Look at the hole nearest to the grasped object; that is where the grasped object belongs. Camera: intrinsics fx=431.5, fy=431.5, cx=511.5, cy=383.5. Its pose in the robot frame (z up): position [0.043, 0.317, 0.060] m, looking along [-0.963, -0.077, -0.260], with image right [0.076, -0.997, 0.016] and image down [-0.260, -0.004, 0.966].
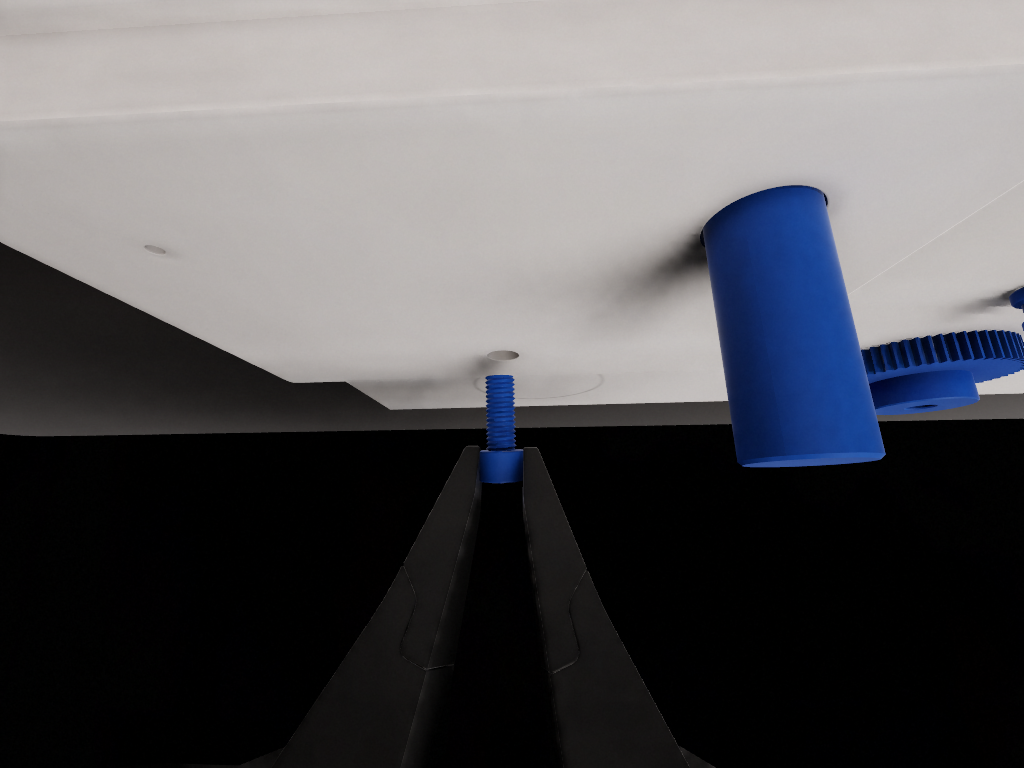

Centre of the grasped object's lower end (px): (499, 376)
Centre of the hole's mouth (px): (503, 356)
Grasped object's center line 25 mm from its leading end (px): (501, 467)
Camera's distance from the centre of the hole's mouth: 12.5 cm
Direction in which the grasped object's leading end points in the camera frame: [-0.02, -0.99, 0.10]
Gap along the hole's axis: 7.0 mm
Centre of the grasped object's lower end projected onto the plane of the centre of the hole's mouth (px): (499, 352)
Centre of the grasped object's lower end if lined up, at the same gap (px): (503, 379)
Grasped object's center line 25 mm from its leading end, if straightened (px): (500, 468)
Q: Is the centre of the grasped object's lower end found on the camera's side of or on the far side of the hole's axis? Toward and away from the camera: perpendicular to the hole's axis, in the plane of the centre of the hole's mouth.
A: Camera's side
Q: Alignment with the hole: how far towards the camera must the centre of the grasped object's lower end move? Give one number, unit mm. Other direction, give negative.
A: -2.9
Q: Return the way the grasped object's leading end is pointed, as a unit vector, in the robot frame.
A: [0.16, 0.02, -0.99]
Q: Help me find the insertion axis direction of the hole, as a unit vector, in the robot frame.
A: [0.00, 0.00, -1.00]
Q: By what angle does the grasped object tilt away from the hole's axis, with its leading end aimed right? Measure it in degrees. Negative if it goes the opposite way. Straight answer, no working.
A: -1
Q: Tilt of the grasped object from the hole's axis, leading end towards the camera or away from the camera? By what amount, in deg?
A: Towards, 9°
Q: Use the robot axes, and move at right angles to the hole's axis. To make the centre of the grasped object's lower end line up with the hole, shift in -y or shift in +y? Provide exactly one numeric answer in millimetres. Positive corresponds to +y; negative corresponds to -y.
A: -1.1
